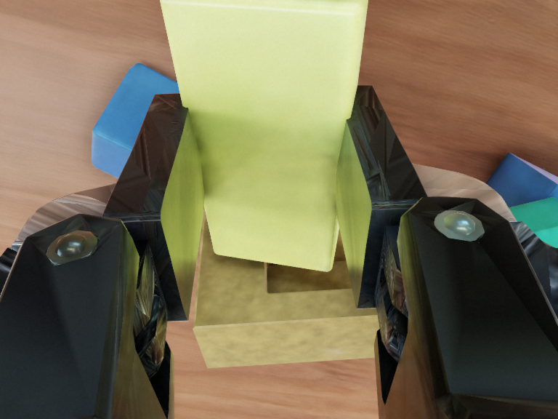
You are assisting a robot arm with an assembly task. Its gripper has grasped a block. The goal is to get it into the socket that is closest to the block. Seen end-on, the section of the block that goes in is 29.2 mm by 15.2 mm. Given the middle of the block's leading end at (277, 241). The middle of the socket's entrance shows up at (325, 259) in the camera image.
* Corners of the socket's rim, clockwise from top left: (263, 236), (379, 229), (394, 285), (265, 293)
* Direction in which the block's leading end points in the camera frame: [0.02, 0.70, 0.72]
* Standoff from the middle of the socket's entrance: 8.4 mm
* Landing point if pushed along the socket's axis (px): (278, 261)
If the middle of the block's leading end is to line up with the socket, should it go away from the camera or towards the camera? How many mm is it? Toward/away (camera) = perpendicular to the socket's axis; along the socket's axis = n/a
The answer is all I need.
Away, 0.9 mm
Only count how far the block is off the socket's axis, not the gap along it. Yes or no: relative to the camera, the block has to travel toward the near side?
No
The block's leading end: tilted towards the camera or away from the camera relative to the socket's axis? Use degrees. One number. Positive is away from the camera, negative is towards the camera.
-1.4
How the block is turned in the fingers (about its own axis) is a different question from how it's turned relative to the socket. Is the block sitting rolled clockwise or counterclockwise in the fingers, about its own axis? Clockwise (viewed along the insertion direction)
Clockwise
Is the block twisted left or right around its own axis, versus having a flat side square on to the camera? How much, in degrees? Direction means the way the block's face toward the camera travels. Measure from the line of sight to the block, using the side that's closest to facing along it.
Left, 13.1°
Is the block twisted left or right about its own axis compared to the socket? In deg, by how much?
Left, 14.7°
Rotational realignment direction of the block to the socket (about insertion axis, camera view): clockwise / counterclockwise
counterclockwise
